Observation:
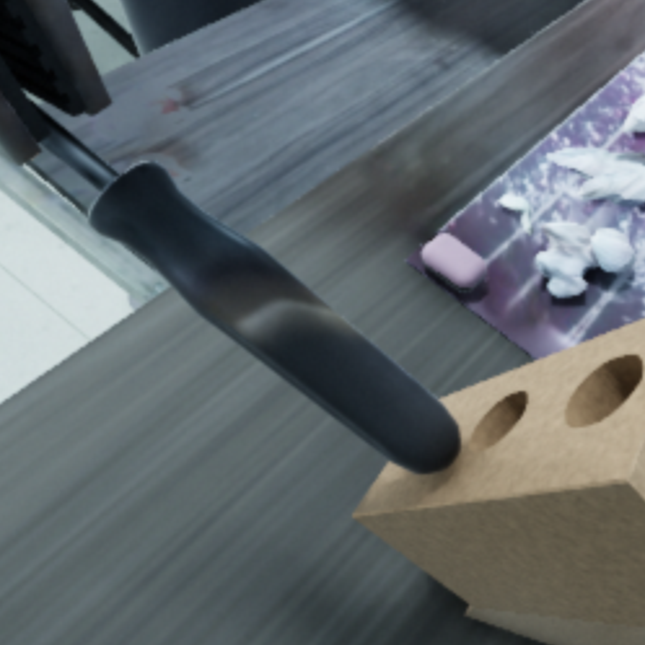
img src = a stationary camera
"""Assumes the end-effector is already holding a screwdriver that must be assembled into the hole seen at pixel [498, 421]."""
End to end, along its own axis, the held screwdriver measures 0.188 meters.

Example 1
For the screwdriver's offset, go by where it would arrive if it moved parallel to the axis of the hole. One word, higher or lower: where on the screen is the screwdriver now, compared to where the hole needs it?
lower

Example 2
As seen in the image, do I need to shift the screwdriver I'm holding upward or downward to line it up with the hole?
upward

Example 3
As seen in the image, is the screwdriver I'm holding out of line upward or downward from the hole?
downward

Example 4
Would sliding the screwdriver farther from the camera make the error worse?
Yes

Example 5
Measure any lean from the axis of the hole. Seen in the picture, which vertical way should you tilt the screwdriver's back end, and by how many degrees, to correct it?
Up, 2°

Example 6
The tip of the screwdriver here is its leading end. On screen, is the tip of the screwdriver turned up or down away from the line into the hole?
up

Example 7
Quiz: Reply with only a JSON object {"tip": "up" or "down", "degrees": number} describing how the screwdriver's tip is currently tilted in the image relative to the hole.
{"tip": "up", "degrees": 2}
